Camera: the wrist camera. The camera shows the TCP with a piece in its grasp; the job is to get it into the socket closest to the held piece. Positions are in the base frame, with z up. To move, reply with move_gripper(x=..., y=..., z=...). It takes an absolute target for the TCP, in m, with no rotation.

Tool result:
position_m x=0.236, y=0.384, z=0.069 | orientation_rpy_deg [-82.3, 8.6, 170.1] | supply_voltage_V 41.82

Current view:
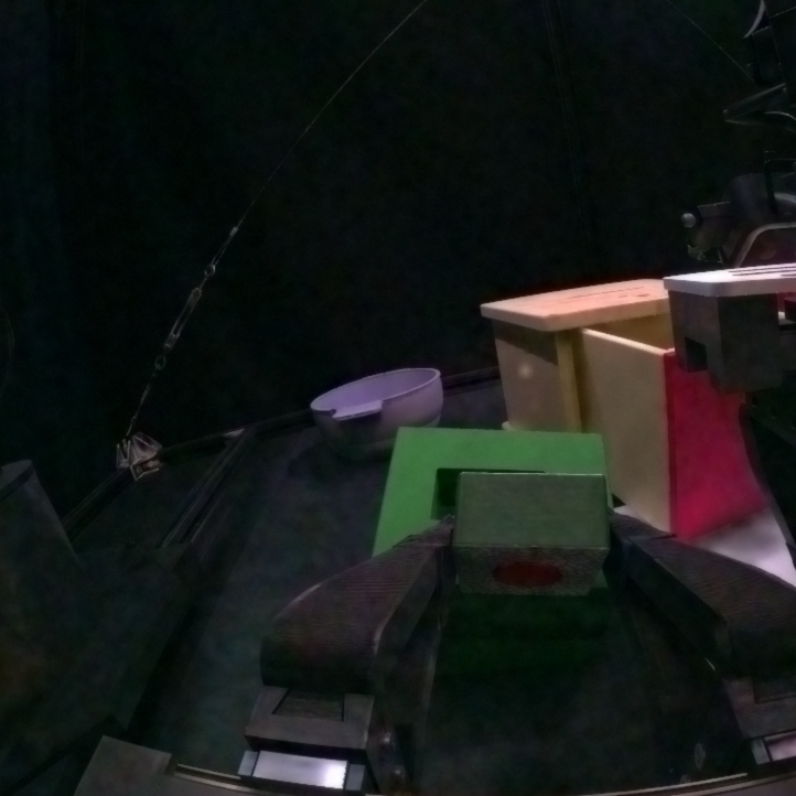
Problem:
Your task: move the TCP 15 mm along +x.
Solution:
move_gripper(x=0.251, y=0.384, z=0.069)
